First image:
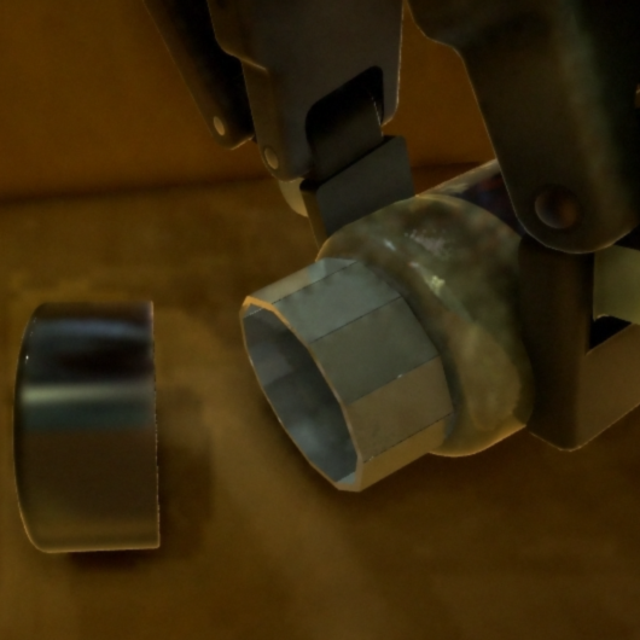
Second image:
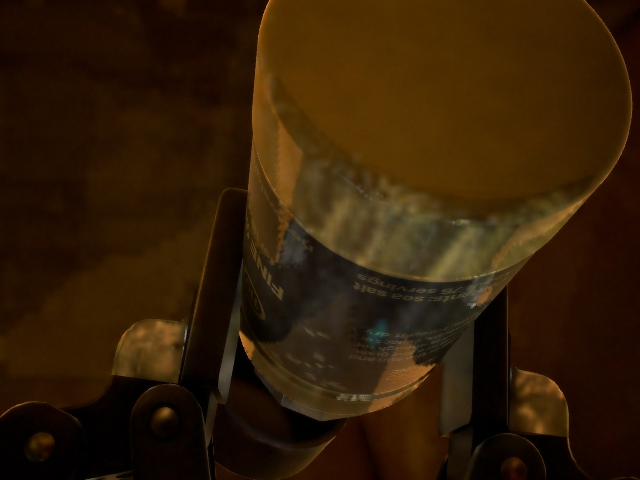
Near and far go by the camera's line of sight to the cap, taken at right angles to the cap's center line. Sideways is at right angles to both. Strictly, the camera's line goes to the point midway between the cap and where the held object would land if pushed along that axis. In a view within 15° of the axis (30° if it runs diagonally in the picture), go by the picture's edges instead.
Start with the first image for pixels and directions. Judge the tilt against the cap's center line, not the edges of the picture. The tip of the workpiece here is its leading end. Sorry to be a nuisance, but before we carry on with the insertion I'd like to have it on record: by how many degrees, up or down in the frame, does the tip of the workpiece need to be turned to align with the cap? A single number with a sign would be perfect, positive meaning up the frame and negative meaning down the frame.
+25°

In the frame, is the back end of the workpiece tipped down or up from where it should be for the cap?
up

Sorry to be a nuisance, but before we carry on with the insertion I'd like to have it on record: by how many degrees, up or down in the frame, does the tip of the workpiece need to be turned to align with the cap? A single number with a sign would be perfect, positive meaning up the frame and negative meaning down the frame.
+25°

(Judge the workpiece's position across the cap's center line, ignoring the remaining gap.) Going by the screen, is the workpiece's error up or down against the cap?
The error is up on the screen.

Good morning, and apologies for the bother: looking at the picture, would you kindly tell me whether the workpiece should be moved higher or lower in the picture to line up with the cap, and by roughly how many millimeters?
Lower, by 3.7 mm

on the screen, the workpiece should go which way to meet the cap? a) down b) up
a

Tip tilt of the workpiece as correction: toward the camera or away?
As correction, the tip should be tilted 3° away from the camera.

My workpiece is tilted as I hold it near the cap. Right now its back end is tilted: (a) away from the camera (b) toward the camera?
a

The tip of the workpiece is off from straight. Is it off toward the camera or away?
toward

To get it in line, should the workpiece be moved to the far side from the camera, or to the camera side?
To the far side from the camera, 4.8 mm.
